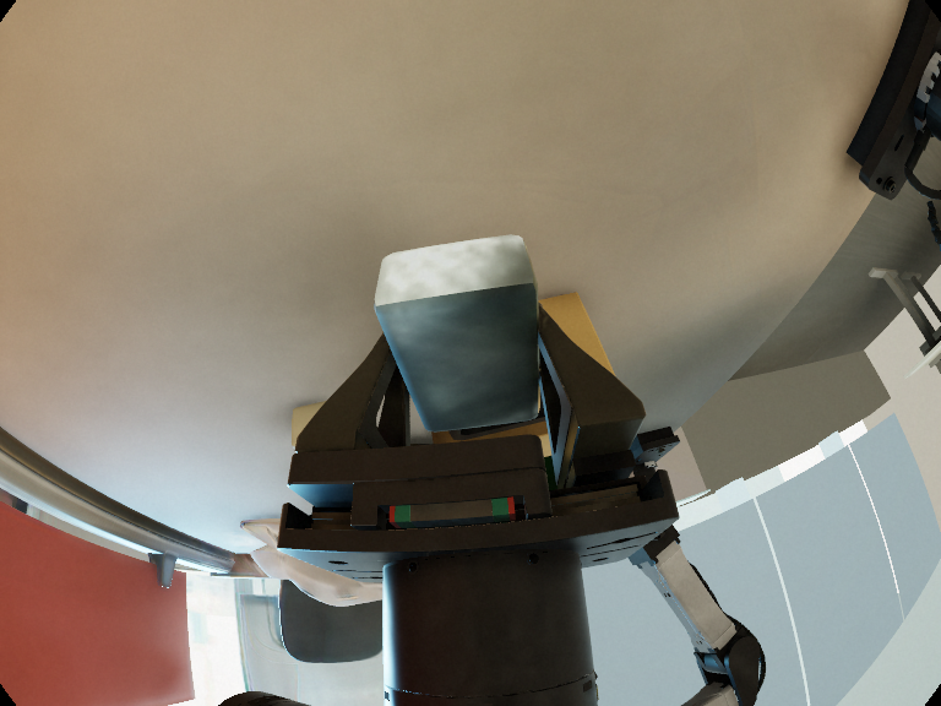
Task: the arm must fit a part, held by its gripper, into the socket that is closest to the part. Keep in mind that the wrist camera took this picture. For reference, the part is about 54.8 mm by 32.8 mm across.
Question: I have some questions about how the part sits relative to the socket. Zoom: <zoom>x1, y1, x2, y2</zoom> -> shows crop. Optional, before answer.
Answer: <zoom>320, 130, 710, 520</zoom>
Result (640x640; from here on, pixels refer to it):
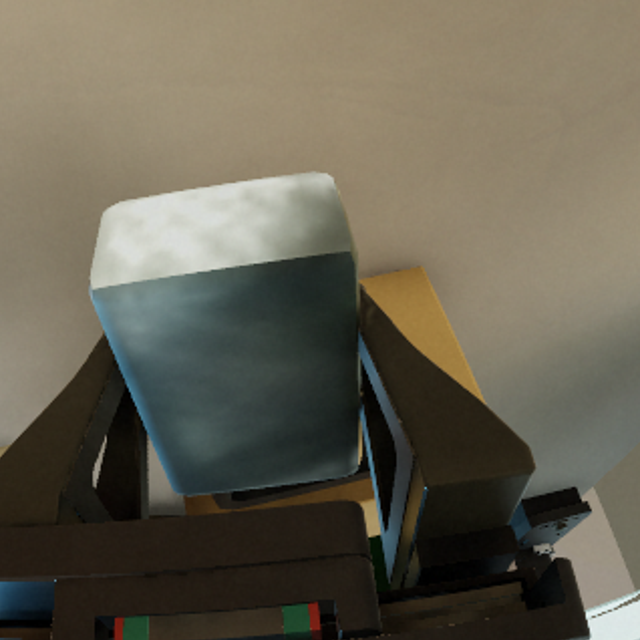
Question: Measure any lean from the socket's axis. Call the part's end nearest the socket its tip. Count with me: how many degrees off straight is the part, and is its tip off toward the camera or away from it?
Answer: 8 degrees, toward the camera.
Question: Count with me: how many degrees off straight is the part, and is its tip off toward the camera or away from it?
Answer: 8 degrees, toward the camera.
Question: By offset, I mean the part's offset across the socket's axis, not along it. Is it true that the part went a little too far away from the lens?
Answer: No
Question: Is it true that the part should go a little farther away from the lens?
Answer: Yes
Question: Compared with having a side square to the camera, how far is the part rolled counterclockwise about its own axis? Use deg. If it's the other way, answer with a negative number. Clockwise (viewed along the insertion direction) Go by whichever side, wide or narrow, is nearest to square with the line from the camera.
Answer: -6
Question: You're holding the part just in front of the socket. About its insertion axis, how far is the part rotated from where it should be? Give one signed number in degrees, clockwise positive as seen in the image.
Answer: +7°
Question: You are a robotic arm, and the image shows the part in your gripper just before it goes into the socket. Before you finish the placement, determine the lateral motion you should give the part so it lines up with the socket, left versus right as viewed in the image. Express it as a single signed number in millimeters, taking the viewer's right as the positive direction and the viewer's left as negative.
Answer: +12.1 mm
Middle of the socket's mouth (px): [301, 437]
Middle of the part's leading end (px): [263, 446]
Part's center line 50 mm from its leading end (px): [238, 327]
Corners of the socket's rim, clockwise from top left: [208, 412], [369, 375], [399, 463], [226, 504]
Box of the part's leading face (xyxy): [177, 395, 358, 500]
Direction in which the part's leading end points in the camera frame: [0.14, 0.66, 0.74]
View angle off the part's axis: 35 degrees
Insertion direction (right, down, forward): [0.13, 0.55, 0.82]
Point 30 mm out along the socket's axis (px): [295, 389]
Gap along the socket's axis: 17.3 mm
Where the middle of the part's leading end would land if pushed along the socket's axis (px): [269, 470]
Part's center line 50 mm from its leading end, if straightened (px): [240, 350]
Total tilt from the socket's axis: 8 degrees
